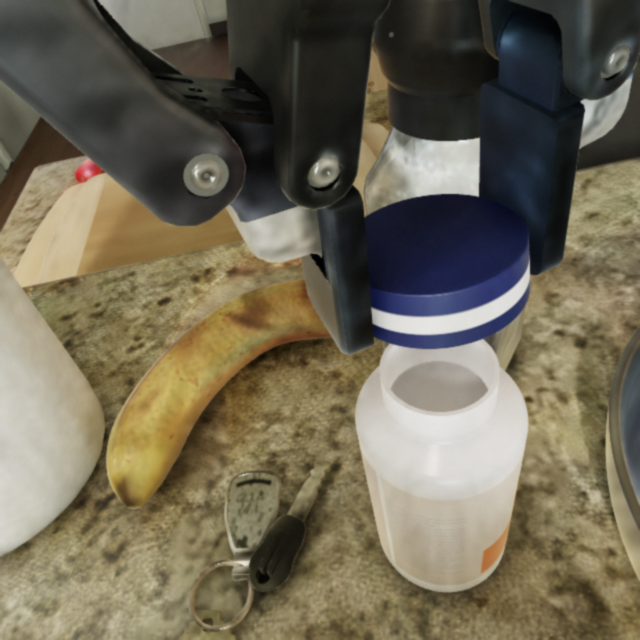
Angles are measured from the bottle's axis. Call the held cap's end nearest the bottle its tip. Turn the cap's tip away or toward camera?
away
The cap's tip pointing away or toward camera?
toward
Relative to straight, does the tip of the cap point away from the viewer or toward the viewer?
toward
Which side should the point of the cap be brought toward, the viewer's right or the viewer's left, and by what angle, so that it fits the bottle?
The viewer's left, 3.2°
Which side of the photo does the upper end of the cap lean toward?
The left.
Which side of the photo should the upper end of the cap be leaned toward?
The right.
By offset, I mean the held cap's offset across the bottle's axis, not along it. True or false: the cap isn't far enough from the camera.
True
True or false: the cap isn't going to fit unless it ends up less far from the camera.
False
